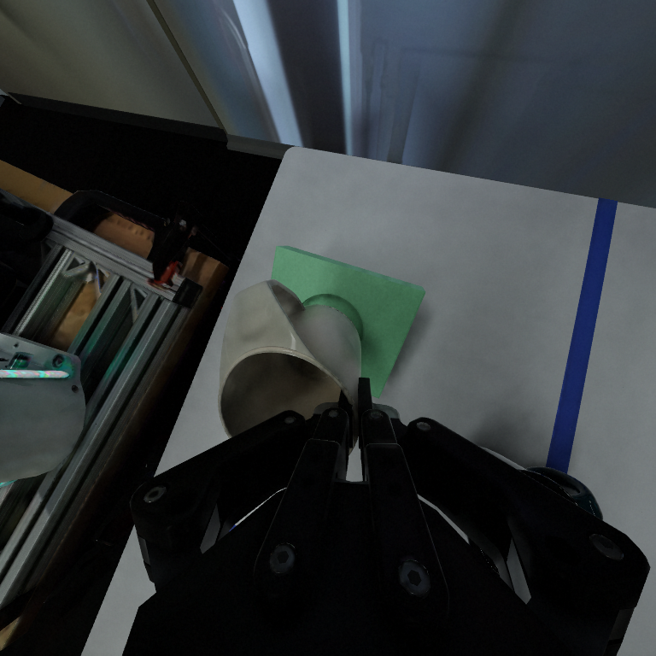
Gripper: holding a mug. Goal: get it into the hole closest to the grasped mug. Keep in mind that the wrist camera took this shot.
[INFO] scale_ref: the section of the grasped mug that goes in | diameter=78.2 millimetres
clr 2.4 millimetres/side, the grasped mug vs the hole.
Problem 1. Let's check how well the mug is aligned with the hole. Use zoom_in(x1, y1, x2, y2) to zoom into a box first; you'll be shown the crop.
zoom_in(190, 180, 420, 410)
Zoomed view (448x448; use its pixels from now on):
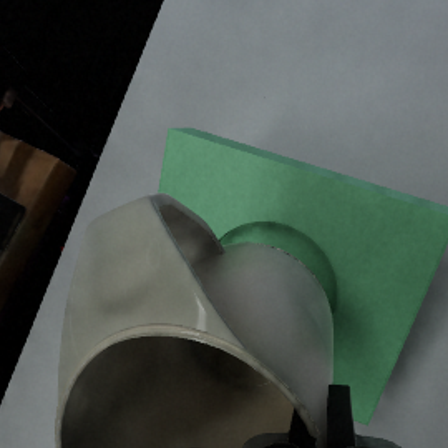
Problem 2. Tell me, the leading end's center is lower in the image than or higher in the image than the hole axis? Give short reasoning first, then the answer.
Leading end at [251, 318], hole at [267, 290]
Gap along the axis ≈ 54.7 mm
Pushed straight in, it lands at [278, 282]
Its miss has a component of 8.7 px up in the image
Scale that way ≈ 1.58 px/mm
Offset = 8.7 / 1.58 = 5.5 mm
Answer: higher
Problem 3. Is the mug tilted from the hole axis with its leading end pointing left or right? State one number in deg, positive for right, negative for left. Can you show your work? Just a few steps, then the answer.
Leading end at [251, 318]
50 mm back along its center line: [226, 370]
If it were straight, that would be at [213, 370]
The difference has a component of 13.0 px right
At about 2.48 px/mm, that's 13.0 / 2.48 = 5.2 mm
Its tail end leans asin(5.2 / 50) = 6° that way, so its leading end points left
Answer: -6
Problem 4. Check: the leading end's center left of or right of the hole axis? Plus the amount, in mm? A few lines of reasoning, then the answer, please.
Leading end at [251, 318], hole at [267, 290]
Gap along the axis ≈ 54.7 mm
Pushed straight in, it lands at [278, 282]
Its miss has a component of 10.6 px right
Scale that way ≈ 1.63 px/mm
Offset = 10.6 / 1.63 = 6.5 mm
Answer: right, 6.5 mm
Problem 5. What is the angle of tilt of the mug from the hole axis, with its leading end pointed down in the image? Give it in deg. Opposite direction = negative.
1
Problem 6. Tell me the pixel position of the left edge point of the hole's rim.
[203, 284]
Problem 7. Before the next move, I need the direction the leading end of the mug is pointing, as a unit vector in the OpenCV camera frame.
[0.15, -0.33, 0.93]
